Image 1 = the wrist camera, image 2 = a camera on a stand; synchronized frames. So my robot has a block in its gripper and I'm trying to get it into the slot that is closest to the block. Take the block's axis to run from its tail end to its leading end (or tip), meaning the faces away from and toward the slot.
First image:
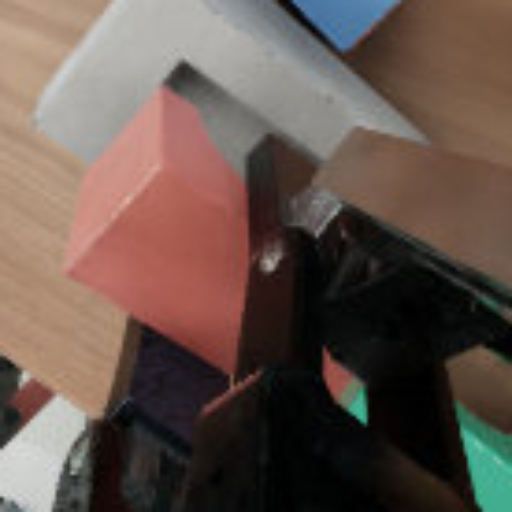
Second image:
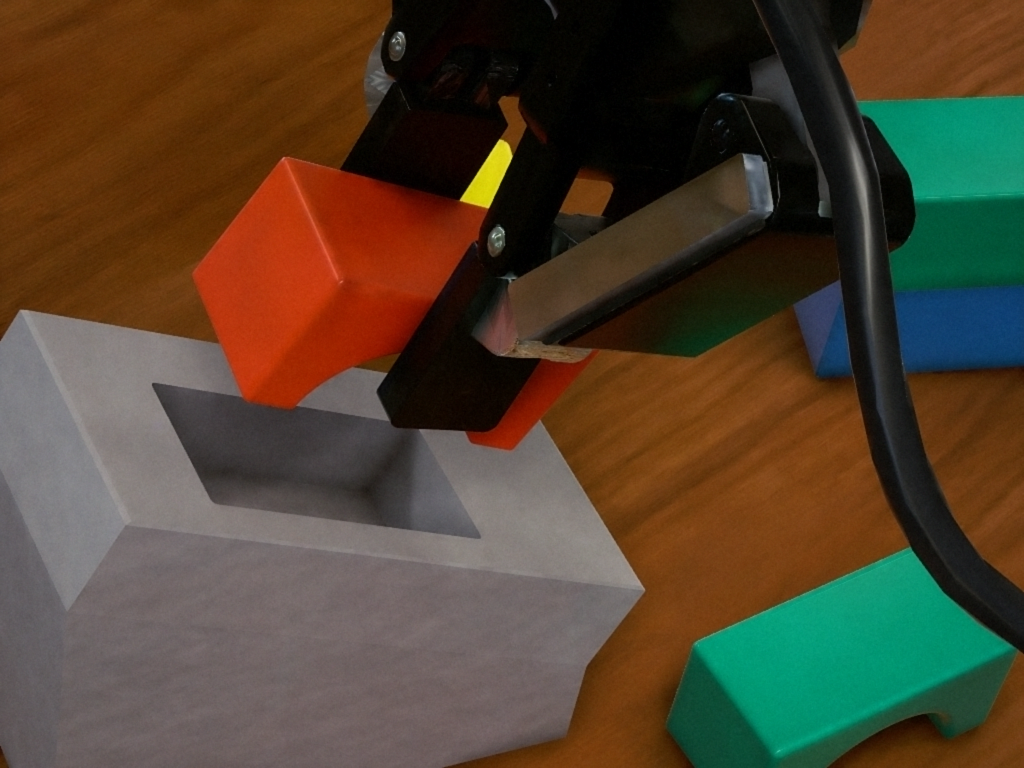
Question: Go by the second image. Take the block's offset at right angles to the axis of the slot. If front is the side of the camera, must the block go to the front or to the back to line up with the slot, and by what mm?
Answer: To the back, 6 mm.
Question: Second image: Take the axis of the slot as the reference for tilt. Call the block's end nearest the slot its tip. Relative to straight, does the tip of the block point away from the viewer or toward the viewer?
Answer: away
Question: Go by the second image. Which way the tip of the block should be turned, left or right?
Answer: It should be turned to the right.
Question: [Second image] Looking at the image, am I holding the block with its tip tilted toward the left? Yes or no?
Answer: Yes
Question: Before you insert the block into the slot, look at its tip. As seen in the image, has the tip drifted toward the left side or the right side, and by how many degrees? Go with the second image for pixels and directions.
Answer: The left side, 4.5 degrees
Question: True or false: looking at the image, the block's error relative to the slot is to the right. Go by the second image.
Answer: False
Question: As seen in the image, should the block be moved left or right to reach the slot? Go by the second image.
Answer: Right
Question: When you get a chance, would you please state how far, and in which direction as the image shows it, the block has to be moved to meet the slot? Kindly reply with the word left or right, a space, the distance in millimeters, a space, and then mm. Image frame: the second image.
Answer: right 5 mm
